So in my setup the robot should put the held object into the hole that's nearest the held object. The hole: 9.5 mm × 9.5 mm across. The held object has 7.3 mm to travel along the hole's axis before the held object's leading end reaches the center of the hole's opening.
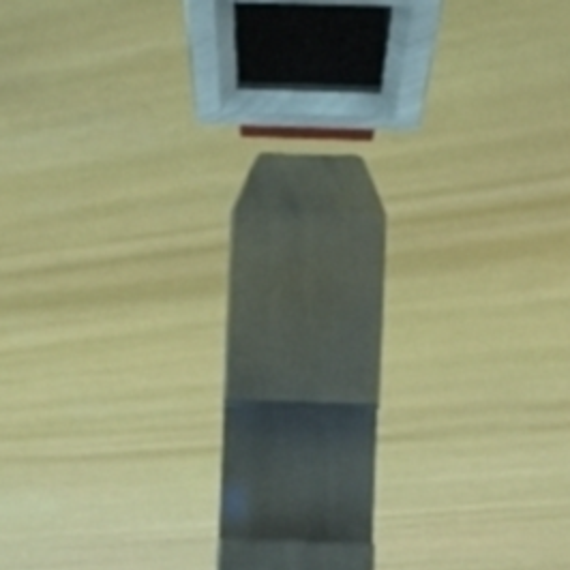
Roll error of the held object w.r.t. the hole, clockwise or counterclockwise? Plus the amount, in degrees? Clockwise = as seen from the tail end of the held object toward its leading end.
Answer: 1° clockwise
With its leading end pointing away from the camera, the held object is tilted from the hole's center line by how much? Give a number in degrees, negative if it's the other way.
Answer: -8
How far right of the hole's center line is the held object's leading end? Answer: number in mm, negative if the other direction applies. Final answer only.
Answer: 0.2
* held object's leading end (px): x=308, y=172
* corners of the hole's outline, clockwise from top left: x=224, y=6, x=401, y=11, x=386, y=111, x=229, y=106
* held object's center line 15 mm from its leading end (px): x=299, y=418
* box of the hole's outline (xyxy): [224, 6, 401, 111]
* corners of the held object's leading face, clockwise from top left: x=248, y=146, x=373, y=149, x=363, y=196, x=248, y=192
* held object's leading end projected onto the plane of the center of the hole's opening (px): x=313, y=62
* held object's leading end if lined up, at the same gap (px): x=304, y=171
